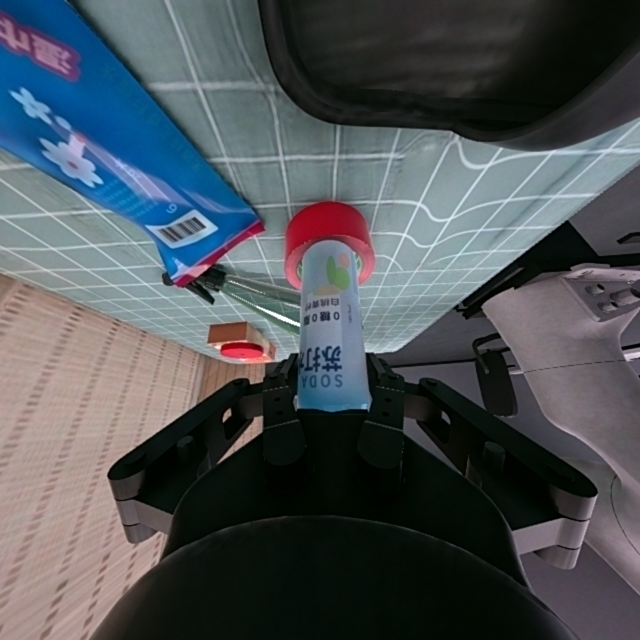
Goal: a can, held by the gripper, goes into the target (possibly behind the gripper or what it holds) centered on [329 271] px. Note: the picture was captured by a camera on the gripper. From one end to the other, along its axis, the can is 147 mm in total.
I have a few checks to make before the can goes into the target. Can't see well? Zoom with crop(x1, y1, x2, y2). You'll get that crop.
crop(150, 130, 510, 490)
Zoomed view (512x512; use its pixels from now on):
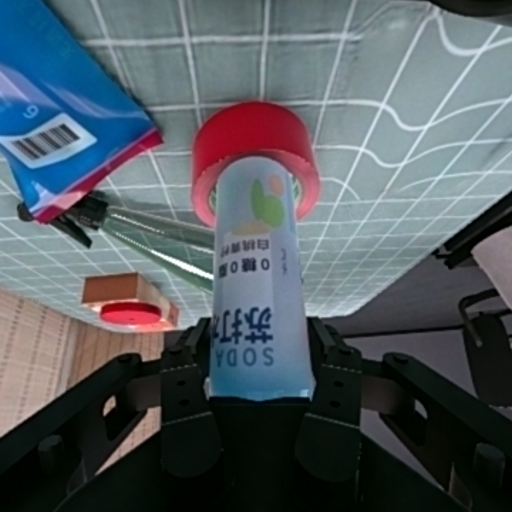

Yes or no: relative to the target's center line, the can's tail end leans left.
Yes

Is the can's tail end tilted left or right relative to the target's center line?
Left

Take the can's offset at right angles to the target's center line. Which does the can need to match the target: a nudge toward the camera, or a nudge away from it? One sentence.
It needs a nudge away from the camera.

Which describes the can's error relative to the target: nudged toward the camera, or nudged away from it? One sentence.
It's nudged toward the camera.

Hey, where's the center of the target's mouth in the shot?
(255, 201)

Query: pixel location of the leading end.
(254, 179)

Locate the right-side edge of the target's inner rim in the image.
(302, 195)

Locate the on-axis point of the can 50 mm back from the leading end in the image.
(256, 243)

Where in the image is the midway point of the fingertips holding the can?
(258, 335)

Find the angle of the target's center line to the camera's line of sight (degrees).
52°

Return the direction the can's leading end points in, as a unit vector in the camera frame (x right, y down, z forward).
[-0.01, -0.92, 0.38]

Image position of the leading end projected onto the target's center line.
(256, 205)

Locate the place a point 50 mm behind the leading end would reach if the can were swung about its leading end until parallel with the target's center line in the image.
(261, 242)

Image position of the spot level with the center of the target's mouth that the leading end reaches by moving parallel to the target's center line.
(253, 175)
